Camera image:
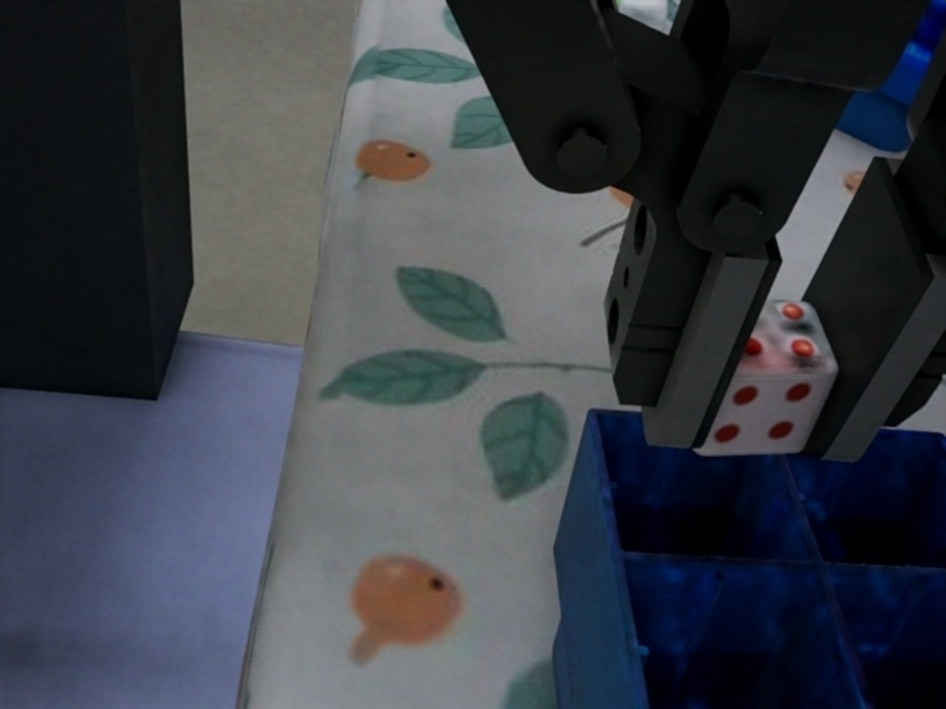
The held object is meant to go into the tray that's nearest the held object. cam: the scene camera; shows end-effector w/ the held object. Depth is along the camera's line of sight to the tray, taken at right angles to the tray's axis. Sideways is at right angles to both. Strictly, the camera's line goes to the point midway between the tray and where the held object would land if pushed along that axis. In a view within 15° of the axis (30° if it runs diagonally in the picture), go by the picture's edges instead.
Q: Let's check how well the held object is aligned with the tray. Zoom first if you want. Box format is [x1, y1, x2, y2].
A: [450, 210, 920, 680]
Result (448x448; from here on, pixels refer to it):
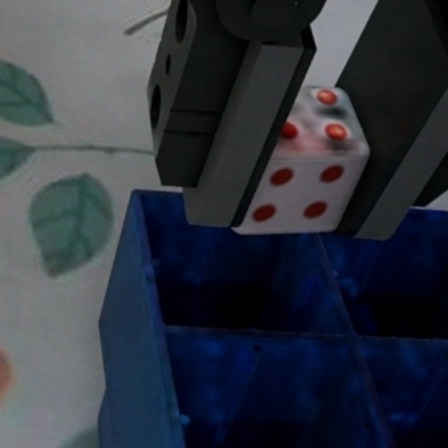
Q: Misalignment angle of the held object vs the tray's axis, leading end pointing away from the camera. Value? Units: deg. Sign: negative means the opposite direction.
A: 0
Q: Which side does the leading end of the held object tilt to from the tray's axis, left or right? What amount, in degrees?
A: 0°
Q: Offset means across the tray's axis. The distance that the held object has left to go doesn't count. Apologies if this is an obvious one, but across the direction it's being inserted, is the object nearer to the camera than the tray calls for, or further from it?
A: nearer
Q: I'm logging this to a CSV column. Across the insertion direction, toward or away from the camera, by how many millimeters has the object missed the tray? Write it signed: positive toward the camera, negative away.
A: 4.0
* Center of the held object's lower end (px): [273, 200]
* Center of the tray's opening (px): [238, 260]
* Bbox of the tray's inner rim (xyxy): [140, 194, 347, 334]
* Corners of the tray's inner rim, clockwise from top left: [140, 194], [303, 204], [347, 334], [163, 325]
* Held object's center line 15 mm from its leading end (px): [303, 124]
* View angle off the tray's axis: 47°
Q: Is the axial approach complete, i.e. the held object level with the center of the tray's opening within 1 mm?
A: No
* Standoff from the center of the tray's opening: 17.8 mm
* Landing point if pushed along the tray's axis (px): [243, 281]
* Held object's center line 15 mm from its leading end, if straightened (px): [302, 123]
